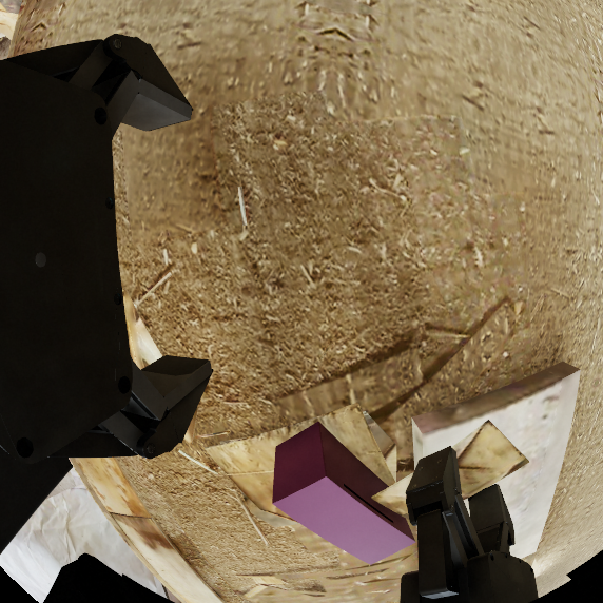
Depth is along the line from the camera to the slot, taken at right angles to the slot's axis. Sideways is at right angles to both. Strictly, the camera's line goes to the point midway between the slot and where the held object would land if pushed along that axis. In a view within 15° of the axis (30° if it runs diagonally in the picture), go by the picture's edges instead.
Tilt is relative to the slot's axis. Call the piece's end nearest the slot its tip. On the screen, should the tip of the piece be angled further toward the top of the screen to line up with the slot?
No
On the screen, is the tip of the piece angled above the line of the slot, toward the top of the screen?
Yes
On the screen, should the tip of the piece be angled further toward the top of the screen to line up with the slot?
No
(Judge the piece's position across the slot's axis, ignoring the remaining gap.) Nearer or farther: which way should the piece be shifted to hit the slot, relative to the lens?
Nearer
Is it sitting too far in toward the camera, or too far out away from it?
Too far out away from it
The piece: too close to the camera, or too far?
Too far
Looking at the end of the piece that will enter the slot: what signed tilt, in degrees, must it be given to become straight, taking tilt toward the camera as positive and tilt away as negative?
11°
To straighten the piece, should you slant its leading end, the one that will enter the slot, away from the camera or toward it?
toward
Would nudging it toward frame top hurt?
No
